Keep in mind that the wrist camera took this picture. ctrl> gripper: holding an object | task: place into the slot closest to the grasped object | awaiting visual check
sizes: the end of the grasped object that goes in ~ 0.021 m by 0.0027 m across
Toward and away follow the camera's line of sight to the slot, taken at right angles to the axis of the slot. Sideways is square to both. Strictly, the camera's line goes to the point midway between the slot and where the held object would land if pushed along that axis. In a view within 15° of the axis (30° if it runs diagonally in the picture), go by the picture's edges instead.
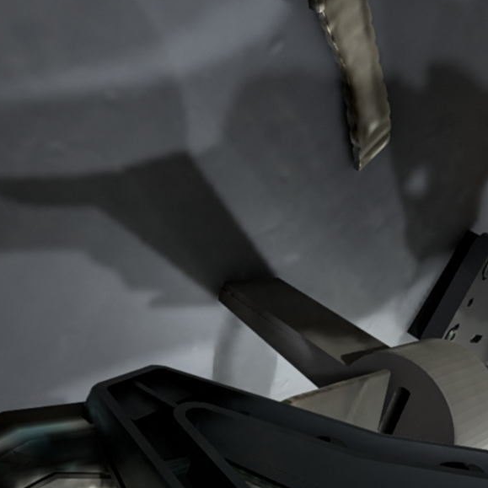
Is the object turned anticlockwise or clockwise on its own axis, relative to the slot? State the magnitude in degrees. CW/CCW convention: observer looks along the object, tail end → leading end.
Anticlockwise, 13 degrees
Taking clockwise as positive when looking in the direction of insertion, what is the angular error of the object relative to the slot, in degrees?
-13°
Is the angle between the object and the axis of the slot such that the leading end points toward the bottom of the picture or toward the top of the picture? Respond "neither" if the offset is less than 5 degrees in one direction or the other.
neither
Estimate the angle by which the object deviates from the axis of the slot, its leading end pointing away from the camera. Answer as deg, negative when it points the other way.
+4
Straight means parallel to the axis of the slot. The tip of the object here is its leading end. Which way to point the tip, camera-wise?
Toward the camera.
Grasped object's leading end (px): (380, 406)
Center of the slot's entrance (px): (389, 423)
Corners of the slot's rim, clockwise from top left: (398, 383), (411, 392), (379, 461), (368, 451)
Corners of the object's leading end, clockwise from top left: (384, 368), (391, 371), (376, 443), (369, 440)
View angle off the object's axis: 33 degrees
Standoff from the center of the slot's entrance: 2 mm
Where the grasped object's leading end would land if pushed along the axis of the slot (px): (383, 404)
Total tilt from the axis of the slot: 4 degrees
